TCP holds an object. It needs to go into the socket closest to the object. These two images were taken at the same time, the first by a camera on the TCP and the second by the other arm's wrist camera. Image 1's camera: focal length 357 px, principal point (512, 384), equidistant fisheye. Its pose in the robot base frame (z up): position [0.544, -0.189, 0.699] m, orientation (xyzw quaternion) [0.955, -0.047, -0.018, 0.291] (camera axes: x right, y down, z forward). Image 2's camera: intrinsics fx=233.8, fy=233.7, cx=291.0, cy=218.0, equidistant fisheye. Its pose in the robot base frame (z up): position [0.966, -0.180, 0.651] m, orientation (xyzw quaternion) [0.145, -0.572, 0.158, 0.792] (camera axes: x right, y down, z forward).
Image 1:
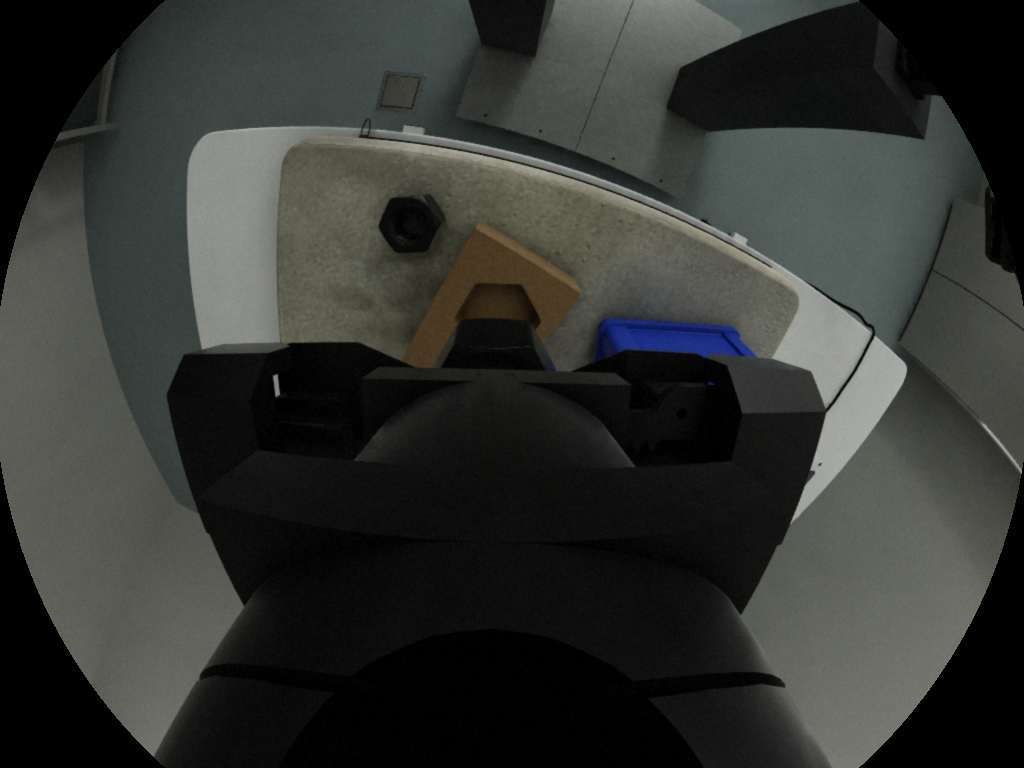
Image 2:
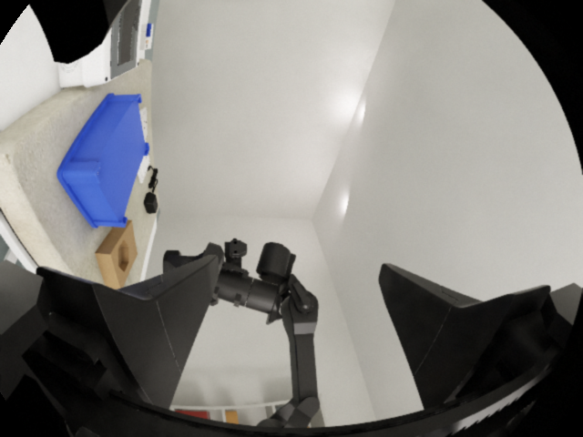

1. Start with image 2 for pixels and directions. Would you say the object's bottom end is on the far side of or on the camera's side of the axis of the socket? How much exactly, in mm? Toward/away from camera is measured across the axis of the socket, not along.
Camera's side, 7 mm
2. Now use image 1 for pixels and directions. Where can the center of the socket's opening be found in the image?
(497, 319)
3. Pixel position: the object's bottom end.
(494, 366)
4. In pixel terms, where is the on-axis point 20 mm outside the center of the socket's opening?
(496, 331)
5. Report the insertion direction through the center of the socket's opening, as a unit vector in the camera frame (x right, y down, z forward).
[0.01, -0.56, 0.83]
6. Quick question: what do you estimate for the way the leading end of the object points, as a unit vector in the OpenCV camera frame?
[-0.02, -0.58, 0.82]
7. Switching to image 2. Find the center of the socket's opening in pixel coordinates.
(123, 255)
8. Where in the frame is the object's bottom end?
(165, 266)
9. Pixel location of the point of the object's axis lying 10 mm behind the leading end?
(170, 266)
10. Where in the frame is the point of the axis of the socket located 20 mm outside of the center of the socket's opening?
(132, 256)
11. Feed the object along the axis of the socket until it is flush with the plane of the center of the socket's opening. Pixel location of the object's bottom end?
(122, 262)
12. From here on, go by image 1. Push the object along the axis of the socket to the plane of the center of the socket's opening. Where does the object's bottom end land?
(500, 300)
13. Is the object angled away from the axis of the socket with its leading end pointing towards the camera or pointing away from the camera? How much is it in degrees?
Towards, 1°
